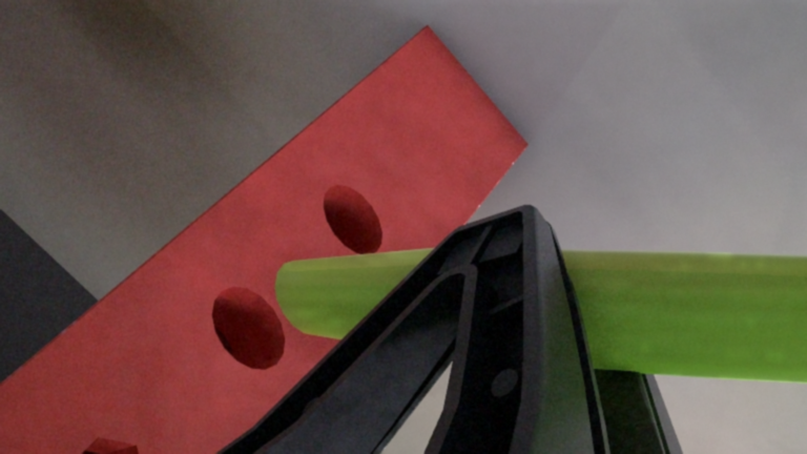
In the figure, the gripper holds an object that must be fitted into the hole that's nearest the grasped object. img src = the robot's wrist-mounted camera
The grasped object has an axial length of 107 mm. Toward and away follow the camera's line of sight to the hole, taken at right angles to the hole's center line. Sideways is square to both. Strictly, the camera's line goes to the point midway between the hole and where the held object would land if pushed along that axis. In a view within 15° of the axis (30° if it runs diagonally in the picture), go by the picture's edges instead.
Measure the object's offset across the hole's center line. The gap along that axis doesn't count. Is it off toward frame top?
Yes
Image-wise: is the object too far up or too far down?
Too far up
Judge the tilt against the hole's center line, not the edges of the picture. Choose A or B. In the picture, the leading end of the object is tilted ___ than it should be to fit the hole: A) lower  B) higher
B
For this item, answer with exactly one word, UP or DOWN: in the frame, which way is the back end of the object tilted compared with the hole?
DOWN
